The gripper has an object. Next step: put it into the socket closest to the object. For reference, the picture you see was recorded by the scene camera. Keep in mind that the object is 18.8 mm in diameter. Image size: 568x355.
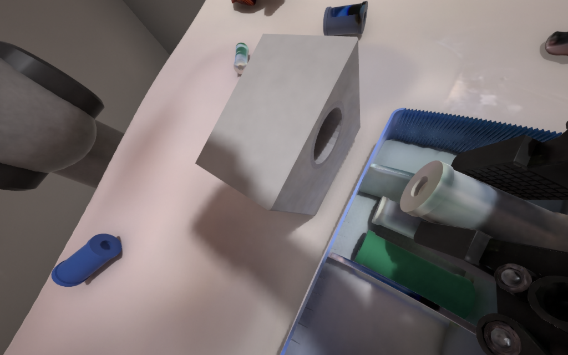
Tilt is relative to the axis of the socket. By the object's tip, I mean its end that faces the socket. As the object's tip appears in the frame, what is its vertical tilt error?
Tip tilted up
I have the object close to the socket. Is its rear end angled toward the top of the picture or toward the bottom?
Bottom
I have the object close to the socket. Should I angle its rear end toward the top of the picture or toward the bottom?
Top
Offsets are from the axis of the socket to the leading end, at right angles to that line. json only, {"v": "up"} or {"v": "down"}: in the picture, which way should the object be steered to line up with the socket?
{"v": "up"}
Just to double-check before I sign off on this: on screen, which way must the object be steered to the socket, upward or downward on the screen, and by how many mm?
Upward, 5.9 mm
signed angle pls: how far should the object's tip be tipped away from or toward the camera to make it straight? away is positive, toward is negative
+13.0°
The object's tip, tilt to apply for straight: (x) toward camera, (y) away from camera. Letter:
y
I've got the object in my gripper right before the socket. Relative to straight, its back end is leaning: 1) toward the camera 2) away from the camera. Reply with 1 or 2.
2
